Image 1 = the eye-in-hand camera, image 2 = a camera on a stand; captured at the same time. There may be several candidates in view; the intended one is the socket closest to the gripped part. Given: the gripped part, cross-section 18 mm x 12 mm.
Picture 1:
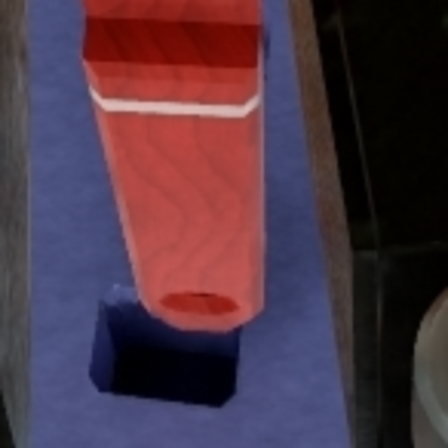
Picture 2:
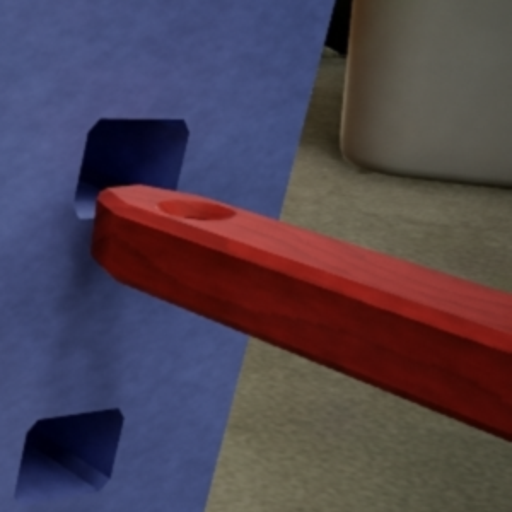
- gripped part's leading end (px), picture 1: [205, 292]
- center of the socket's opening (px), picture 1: [166, 345]
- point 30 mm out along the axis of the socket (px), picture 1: [153, 277]
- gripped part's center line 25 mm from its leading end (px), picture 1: [199, 244]
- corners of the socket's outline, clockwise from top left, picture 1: [102, 283], [244, 300], [233, 409], [86, 390]
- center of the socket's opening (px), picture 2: [132, 168]
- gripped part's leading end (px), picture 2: [112, 221]
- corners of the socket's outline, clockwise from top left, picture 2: [90, 118], [192, 119], [170, 215], [70, 219]
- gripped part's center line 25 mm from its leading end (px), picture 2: [230, 264]
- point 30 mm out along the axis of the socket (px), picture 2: [276, 227]
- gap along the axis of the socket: 3.3 mm
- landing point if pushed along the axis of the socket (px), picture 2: [98, 215]
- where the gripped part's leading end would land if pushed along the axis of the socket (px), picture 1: [206, 299]

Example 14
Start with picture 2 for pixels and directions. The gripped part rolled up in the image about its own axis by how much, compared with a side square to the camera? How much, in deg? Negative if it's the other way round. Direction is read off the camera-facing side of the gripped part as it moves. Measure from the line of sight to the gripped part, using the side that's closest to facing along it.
-19

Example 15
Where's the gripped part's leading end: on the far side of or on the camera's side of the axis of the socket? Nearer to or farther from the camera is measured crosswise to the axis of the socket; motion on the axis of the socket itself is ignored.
camera's side

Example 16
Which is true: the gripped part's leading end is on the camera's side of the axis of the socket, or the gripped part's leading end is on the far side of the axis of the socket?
camera's side

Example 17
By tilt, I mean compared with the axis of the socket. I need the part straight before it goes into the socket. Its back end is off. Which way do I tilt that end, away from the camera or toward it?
Away from the camera.

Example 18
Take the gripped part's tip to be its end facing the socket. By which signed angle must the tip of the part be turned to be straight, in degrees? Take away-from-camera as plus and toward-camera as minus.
-2°

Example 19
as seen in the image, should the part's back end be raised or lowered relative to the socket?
it should be lowered.

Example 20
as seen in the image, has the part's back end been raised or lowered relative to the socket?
it's been raised.

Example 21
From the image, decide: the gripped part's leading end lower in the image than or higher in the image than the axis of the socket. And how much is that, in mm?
8.8 mm lower

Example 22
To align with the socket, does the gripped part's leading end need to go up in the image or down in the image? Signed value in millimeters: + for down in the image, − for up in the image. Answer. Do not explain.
-8.8

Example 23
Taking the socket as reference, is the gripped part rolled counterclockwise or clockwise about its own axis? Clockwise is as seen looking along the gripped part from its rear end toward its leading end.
counterclockwise

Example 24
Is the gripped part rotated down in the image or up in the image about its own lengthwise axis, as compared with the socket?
down

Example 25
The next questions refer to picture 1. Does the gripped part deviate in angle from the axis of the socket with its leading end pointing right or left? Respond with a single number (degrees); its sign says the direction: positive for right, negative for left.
0

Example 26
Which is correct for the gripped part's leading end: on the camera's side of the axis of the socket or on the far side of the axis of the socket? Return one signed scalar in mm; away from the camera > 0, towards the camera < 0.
5.8

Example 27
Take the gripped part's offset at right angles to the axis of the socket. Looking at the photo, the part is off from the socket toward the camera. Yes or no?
No
